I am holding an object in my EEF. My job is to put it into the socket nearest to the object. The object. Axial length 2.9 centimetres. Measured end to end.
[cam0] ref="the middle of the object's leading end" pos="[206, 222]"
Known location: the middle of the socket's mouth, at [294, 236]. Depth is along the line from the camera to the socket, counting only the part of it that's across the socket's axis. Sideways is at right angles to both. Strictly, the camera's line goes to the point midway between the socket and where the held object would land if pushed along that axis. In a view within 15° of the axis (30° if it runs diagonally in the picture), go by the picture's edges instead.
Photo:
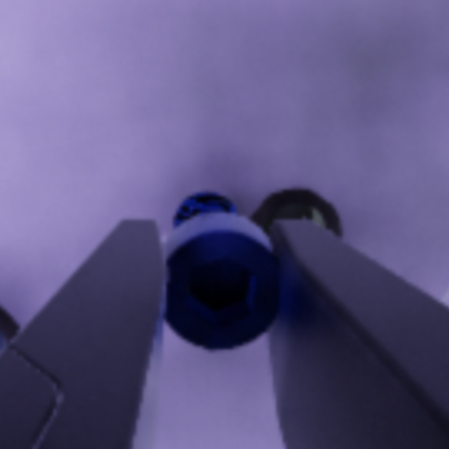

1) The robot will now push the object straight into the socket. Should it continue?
Not yet. Swing the object's back end 3° right, pivoting on its leading end. Shift the object 9 mm right and 8 mm away from the camera. Then guide it straight in.
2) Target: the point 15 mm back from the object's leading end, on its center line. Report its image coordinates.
[211, 255]
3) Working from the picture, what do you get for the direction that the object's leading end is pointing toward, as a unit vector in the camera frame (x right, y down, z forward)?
[0.10, -0.10, 0.99]
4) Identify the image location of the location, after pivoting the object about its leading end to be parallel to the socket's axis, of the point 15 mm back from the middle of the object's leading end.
[218, 254]
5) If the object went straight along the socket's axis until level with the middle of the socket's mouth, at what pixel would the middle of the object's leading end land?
[204, 216]
